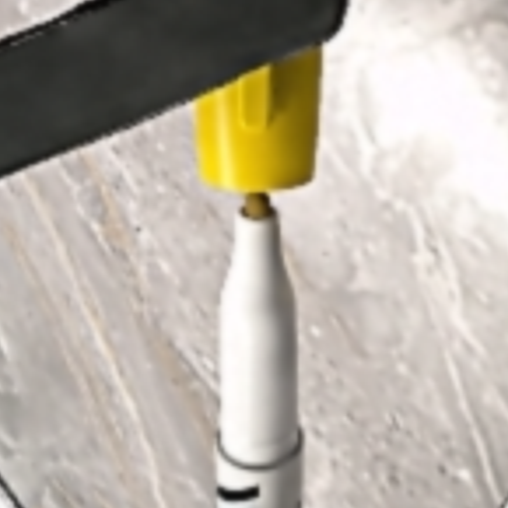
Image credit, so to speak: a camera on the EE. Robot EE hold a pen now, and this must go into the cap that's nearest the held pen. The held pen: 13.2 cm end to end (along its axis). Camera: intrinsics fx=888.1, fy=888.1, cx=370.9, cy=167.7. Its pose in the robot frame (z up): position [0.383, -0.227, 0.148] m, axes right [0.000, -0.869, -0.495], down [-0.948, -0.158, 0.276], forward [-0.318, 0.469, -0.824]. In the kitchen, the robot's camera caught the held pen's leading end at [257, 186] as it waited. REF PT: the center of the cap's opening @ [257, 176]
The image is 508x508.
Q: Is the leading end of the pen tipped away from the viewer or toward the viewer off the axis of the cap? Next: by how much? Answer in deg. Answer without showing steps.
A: Toward, 12°
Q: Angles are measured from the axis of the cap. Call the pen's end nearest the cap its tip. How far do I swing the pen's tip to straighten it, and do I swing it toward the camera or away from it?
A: 12°, away from the camera
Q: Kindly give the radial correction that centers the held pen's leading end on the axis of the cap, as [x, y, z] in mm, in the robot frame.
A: [0.0, -0.1, 0.0]
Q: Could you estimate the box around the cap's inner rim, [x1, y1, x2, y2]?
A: [207, 163, 307, 190]
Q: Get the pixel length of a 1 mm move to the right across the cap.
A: 10.5
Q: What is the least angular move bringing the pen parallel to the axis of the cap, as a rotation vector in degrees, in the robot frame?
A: [0, 10, 7]
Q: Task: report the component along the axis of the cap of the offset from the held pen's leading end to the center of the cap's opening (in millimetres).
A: 1.1 mm
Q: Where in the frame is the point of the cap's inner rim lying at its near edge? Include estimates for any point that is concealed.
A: [257, 190]
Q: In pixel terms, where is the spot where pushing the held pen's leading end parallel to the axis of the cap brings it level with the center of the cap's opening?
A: [257, 176]
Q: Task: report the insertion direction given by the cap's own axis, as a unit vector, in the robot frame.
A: [1.00, 0.00, -0.07]
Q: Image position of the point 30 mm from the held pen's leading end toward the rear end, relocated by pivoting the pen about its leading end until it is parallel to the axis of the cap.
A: [256, 459]
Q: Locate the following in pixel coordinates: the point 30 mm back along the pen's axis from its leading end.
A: [259, 421]
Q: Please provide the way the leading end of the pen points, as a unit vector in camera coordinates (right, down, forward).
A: [0.05, -0.89, -0.46]
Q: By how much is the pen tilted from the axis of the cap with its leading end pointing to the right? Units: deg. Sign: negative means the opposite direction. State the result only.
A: -1
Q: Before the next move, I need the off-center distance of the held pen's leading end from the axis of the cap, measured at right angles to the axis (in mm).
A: 0.1 mm
